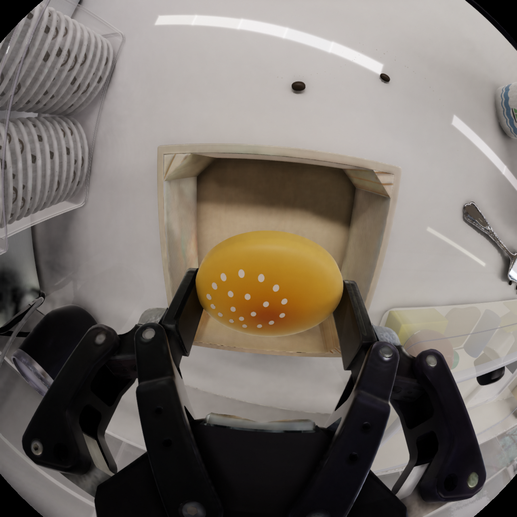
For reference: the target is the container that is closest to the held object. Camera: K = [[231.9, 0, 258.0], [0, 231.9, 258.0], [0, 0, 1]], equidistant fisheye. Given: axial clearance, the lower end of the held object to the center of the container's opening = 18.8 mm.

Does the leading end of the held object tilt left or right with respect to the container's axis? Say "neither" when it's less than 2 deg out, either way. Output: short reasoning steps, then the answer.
Leading end at (269, 285)
10 mm back along its center line: (268, 302)
If it were straight, that would be at (268, 296)
The difference has a component of 0.0 px left
At about 2.22 px/mm, that's 0.0 / 2.22 = 0.0 mm
Its back end leans asin(0.0 / 10) = 0° that way
Answer: neither
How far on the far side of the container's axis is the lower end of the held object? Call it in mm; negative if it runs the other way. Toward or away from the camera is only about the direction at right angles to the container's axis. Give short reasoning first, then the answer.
Leading end at (269, 285), container at (270, 271)
Gap along the axis ≈ 18.8 mm
Pushed straight in, it lands at (270, 268)
Its miss has a component of 2.5 px towards the camera
Scale that way ≈ 1.61 px/mm
Offset = 2.5 / 1.61 = 1.6 mm
Answer: -1.6
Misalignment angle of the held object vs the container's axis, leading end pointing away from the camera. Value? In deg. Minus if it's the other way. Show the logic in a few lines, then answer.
If it were straight, the held object would be seen about 30° from end-on
It's seen about 50° from end-on
Its back end leans 50 - 30 = 20° away from the camera, so its leading end points towards the camera
Answer: -20
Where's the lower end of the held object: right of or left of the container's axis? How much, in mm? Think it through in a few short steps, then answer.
Leading end at (269, 285), container at (270, 271)
Gap along the axis ≈ 18.8 mm
Pushed straight in, it lands at (270, 268)
Its miss has a component of 0.9 px left
Scale that way ≈ 1.79 px/mm
Offset = 0.9 / 1.79 = 0.5 mm
Answer: Left, 0.5 mm
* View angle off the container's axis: 26 deg
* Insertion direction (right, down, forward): [0.07, -0.39, 0.92]
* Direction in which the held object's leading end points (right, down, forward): [0.07, -0.69, 0.72]
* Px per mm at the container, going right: 1.8
